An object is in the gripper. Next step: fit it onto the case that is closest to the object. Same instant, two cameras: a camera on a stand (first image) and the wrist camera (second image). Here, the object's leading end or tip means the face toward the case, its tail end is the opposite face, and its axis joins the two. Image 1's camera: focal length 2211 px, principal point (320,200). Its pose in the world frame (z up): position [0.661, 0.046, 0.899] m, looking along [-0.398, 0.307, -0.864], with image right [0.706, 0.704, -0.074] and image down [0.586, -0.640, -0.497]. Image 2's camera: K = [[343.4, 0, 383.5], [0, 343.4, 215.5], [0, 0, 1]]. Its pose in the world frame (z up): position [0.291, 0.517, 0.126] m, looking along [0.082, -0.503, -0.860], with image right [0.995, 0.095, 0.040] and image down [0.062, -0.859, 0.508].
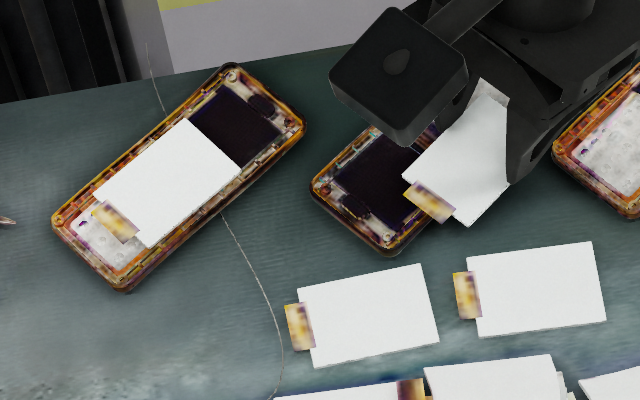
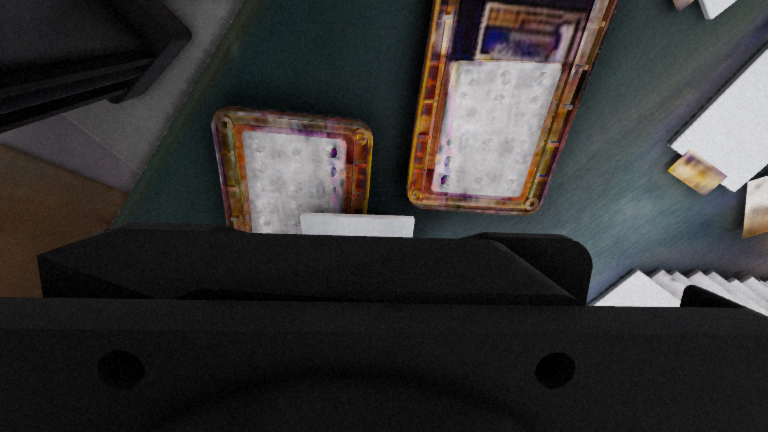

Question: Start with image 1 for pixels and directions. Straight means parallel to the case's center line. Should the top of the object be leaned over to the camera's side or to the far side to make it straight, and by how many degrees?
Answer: To the far side, 2 degrees.
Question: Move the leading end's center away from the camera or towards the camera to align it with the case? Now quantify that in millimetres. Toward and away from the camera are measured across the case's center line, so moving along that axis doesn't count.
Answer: Away, 17.4 mm
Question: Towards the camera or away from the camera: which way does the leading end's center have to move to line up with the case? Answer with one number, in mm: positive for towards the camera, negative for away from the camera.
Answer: -17.4
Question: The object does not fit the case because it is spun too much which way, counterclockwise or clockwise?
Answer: counterclockwise
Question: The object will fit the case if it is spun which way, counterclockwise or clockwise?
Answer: clockwise
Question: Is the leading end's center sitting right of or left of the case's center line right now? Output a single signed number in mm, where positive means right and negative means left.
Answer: 18.2
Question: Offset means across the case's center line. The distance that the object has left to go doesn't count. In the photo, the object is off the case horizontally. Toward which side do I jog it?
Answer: The left side
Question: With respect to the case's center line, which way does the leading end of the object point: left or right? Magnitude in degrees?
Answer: Right, 1°
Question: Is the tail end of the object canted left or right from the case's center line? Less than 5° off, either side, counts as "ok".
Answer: ok
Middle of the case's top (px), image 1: (436,137)
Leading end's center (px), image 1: (476,160)
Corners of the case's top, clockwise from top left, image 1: (301,186), (482,23), (569,89), (387,258)
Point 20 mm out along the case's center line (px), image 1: (434,114)
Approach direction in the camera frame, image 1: [0.07, 0.50, 0.86]
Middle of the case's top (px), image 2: (297,261)
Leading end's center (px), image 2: (356,273)
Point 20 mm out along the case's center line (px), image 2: (287,294)
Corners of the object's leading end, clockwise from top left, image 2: (300,211), (414,215), (399,321), (309,320)
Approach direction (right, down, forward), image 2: [-0.04, -0.51, 0.86]
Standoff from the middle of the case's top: 6.7 mm
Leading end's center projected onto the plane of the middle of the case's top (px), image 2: (356,263)
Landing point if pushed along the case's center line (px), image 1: (476,167)
